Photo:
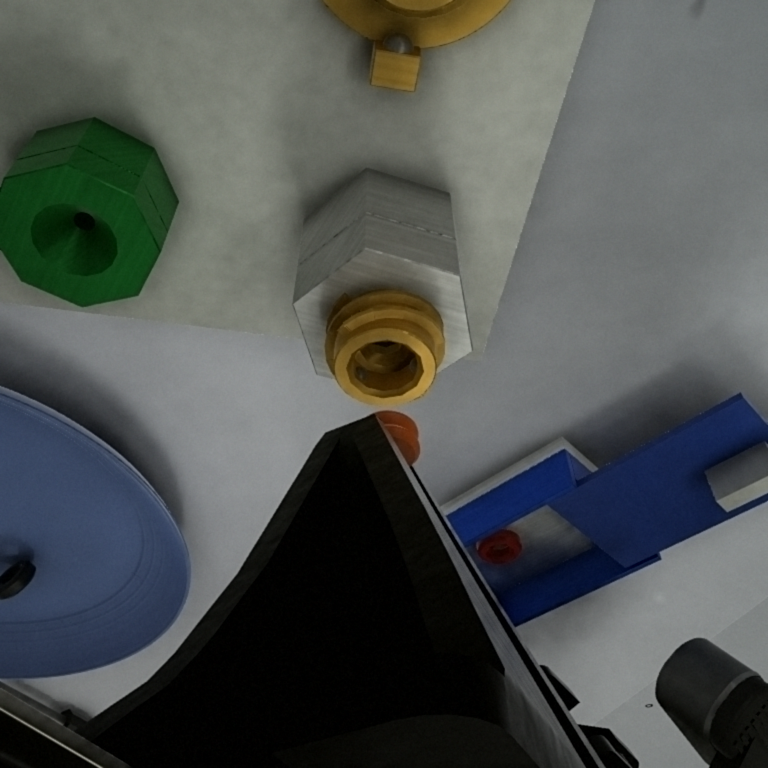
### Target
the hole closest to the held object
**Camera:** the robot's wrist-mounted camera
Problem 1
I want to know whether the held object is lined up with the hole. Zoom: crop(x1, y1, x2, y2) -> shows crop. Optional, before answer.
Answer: crop(280, 300, 460, 480)
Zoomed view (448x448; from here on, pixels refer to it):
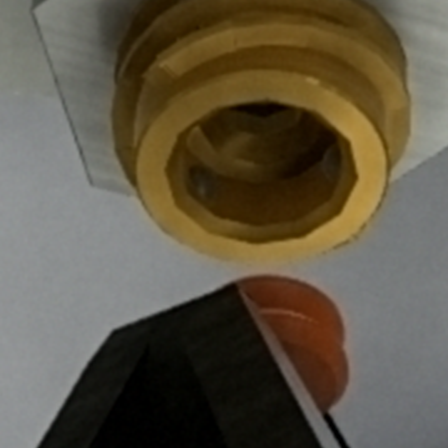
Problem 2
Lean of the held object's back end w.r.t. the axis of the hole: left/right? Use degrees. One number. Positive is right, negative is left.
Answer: 3
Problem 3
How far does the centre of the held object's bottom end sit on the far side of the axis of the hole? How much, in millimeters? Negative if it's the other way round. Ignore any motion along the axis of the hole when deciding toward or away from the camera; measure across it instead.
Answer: 5.0
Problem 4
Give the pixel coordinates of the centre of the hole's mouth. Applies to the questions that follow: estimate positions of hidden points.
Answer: (261, 173)
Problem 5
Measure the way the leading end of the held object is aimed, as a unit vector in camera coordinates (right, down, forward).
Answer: [-0.05, -0.65, 0.76]
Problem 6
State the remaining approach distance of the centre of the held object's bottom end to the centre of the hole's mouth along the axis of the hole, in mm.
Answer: 11.4 mm
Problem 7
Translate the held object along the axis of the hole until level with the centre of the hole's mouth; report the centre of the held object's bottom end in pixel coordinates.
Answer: (262, 220)
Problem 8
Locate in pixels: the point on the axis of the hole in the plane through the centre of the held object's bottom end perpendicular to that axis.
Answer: (262, 275)
